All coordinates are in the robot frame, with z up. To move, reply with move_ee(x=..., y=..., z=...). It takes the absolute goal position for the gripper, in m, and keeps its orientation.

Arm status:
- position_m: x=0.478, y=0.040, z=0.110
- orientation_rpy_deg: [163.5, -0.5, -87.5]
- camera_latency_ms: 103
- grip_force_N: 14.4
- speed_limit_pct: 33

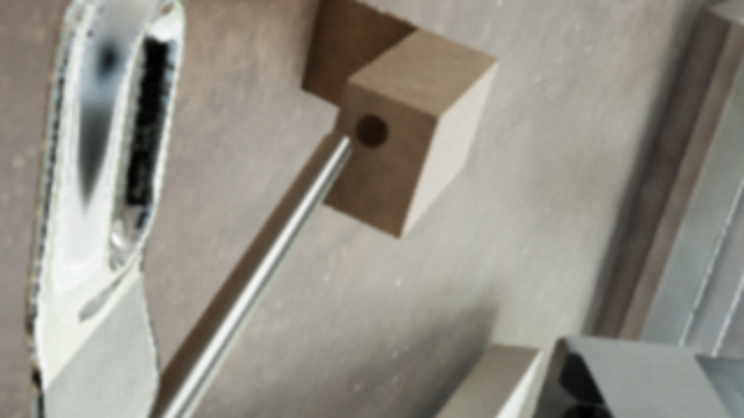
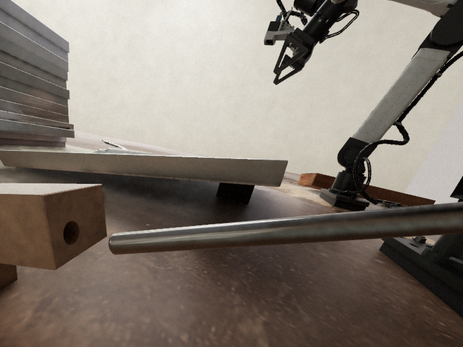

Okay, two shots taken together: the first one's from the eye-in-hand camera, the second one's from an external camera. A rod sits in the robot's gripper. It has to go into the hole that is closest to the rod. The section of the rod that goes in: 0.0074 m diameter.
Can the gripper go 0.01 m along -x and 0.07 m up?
move_ee(x=0.468, y=0.040, z=0.180)
